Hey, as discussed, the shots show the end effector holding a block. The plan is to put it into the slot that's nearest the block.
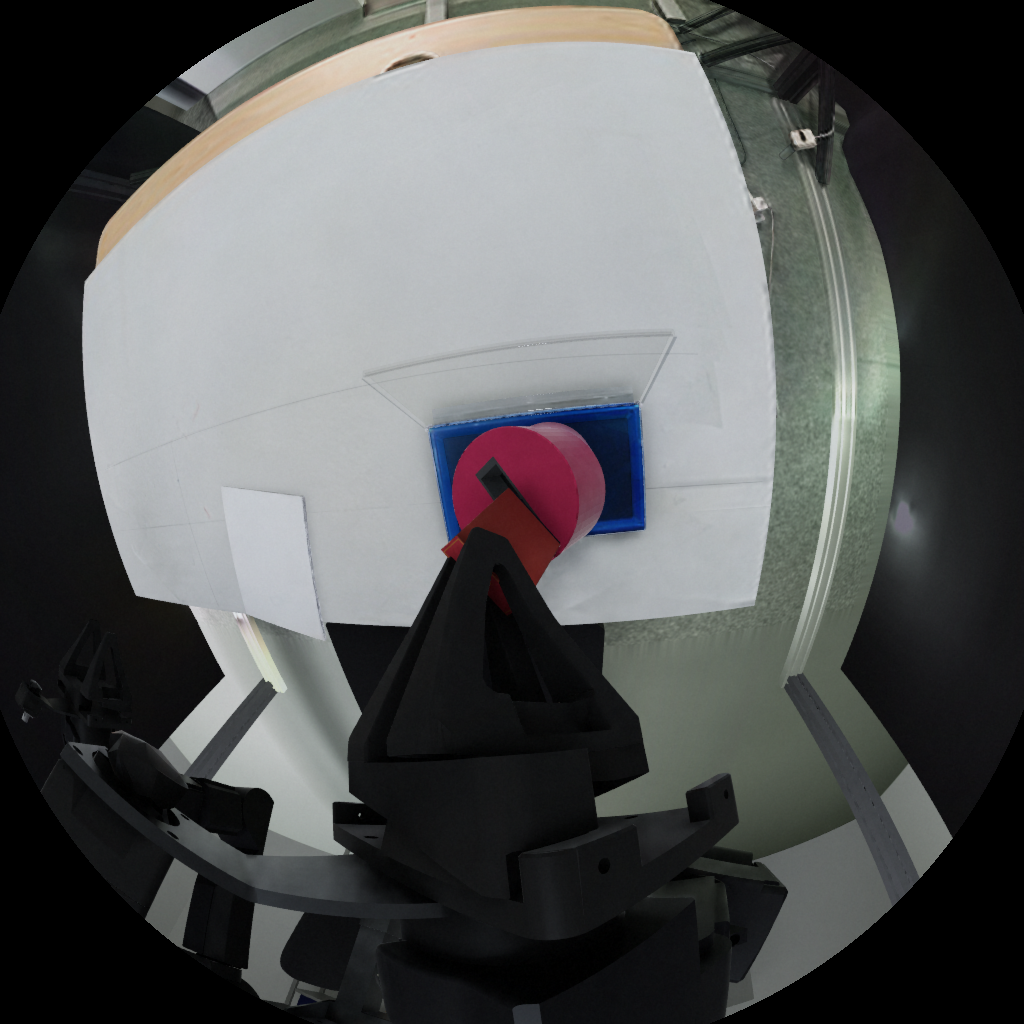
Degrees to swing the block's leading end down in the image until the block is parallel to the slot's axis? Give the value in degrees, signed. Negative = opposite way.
14.7
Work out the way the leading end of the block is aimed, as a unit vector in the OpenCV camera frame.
[0.39, -0.42, 0.82]
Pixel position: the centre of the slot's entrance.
(509, 500)
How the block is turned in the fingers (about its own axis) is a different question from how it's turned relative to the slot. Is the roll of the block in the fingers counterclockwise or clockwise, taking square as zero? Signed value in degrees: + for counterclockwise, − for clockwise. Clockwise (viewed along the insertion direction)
-0.3
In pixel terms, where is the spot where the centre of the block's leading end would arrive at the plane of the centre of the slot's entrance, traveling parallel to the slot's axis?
(535, 518)
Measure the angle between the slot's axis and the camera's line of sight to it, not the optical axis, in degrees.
31.7°
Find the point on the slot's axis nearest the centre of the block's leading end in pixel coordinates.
(501, 502)
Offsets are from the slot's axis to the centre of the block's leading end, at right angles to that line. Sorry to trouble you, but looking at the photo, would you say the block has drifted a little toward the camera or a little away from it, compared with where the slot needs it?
toward
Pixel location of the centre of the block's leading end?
(528, 521)
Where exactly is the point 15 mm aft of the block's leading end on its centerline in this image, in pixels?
(514, 538)
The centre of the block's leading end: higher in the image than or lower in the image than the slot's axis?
Lower
